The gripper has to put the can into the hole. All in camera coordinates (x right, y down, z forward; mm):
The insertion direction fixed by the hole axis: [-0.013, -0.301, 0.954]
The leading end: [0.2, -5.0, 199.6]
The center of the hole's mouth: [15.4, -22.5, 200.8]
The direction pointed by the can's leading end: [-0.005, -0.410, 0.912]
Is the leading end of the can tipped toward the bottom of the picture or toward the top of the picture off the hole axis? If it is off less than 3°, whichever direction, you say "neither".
Up
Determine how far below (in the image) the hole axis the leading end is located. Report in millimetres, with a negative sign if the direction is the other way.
+16
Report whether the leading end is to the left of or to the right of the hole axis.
Left
